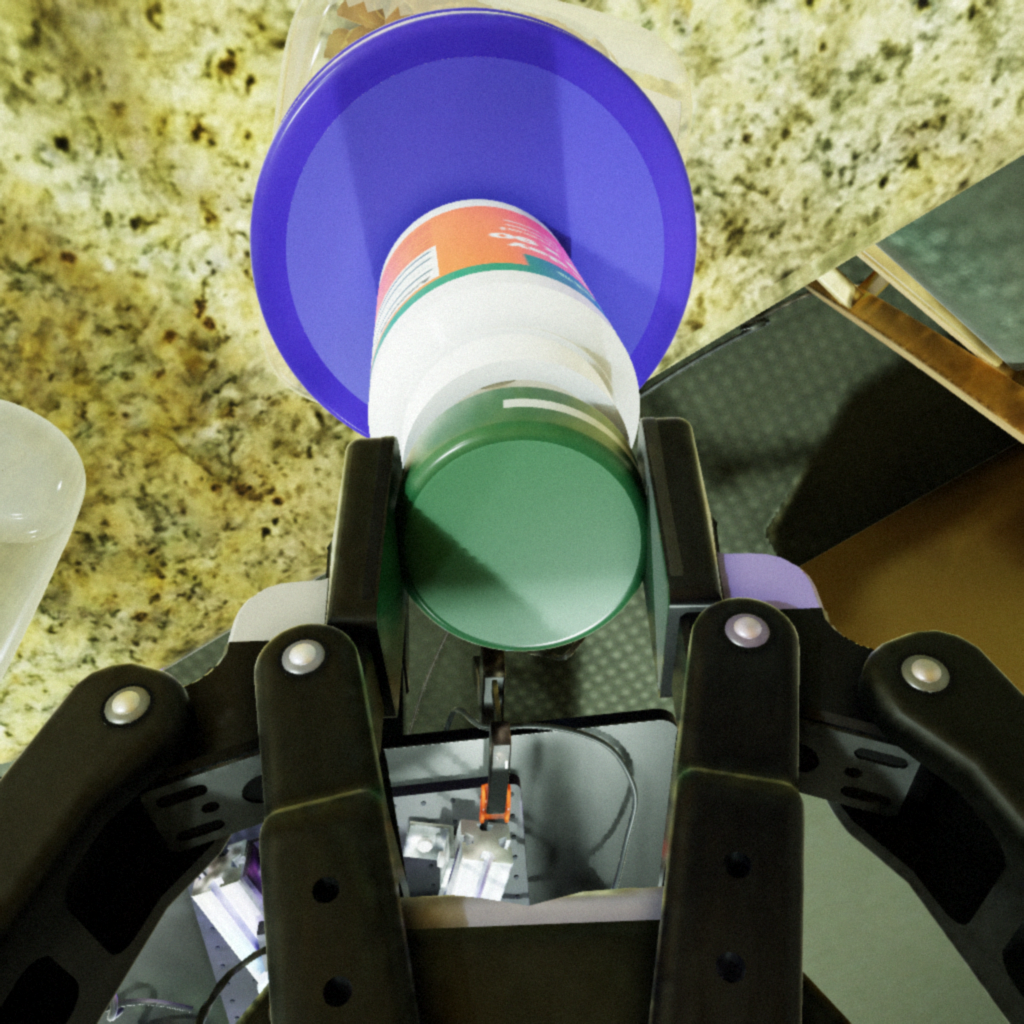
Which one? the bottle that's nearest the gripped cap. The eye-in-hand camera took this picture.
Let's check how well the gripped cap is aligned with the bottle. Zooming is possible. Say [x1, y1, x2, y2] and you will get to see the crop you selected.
[360, 230, 770, 640]
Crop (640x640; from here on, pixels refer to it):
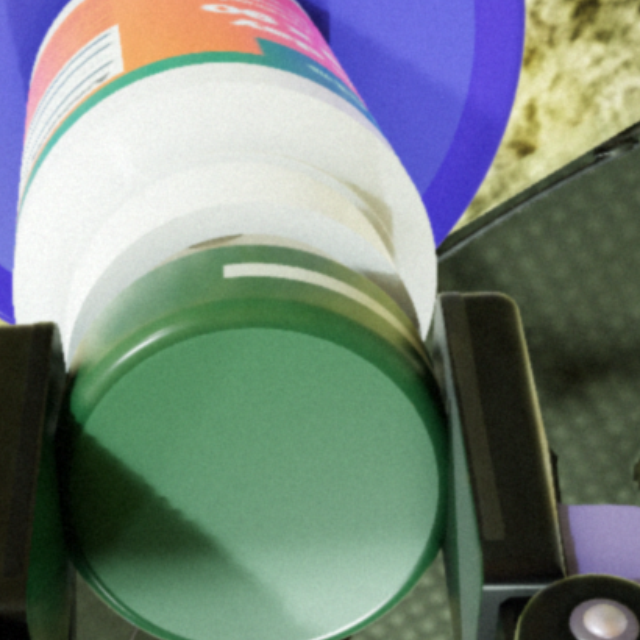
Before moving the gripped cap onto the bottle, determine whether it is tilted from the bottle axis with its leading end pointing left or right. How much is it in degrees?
Right, 4.8°
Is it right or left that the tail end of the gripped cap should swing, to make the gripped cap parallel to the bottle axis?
Right
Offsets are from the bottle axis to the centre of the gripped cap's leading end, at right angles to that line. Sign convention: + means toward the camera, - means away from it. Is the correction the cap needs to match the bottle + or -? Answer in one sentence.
The correction is +.
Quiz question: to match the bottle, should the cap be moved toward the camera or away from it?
Toward it
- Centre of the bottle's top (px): (246, 373)
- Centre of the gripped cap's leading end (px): (251, 422)
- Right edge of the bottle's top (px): (422, 332)
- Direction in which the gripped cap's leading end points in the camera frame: [-0.01, -0.47, 0.88]
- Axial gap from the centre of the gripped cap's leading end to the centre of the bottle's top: 7.6 mm
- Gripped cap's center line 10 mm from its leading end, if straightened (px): (261, 469)
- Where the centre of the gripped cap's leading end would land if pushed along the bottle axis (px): (243, 389)
